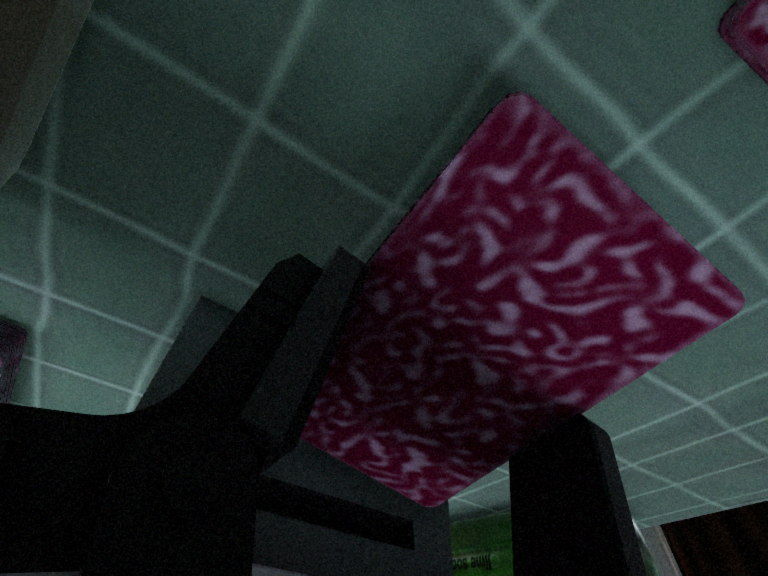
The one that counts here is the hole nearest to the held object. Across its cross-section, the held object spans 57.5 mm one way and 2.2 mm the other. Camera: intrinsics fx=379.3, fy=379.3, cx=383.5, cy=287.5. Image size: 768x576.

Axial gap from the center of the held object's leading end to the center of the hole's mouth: 18 mm
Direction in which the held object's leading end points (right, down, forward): [-0.59, 0.67, 0.45]
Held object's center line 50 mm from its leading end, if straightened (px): (485,378)
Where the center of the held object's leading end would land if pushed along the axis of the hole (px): (309,480)
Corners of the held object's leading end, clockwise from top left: (253,406), (425,502), (424,510), (249,413)
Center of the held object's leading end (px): (343,460)

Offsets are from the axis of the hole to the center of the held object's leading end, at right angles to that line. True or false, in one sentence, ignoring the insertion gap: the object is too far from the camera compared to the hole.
False, it is not too far from the camera.

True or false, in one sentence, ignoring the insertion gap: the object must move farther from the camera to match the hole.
True, it must move farther from the camera.

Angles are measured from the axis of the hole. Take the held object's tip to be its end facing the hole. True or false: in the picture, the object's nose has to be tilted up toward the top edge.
True

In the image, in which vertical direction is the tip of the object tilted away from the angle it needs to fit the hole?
Down
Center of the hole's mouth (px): (329,511)
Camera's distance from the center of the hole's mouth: 12.7 cm
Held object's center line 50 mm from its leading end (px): (474,346)

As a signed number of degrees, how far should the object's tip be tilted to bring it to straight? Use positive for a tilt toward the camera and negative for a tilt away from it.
-4°

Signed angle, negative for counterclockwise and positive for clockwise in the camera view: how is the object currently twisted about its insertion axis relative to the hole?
11°

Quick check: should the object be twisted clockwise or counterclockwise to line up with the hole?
counterclockwise
